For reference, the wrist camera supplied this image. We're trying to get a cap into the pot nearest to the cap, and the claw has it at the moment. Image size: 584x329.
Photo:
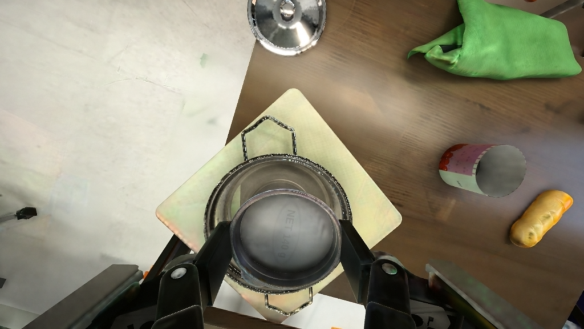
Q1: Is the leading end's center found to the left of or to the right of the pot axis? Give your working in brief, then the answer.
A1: Leading end at [286, 234], pot at [279, 227]
Gap along the axis ≈ 10.0 mm
Pushed straight in, it lands at [285, 227]
Its miss has a component of 6.5 px to the right
Scale that way ≈ 1.49 px/mm
Offset = 6.5 / 1.49 = 4.4 mm
So: Right

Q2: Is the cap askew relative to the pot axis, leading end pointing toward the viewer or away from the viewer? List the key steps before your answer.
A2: Leading end at [286, 234]
10 mm back along its center line: [285, 245]
If it were straight, that would be at [286, 243]
The difference has a component of 2.0 px away from the viewer
At about 1.65 px/mm, that's 2.0 / 1.65 = 1.2 mm
Its rear end leans asin(1.2 / 10) = 7° that way, so its leading end points toward the viewer
So: Toward

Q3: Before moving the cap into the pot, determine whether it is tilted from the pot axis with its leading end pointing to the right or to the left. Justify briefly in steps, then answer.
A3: Leading end at [286, 234]
10 mm back along its center line: [285, 245]
If it were straight, that would be at [286, 243]
The difference has a component of 1.6 px to the left
At about 1.76 px/mm, that's 1.6 / 1.76 = 0.9 mm
Its rear end leans asin(0.9 / 10) = 5° that way, so its leading end points to the right
So: Right
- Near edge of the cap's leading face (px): [285, 190]
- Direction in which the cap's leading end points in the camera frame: [0.04, -0.25, 0.97]
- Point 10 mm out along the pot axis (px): [279, 235]
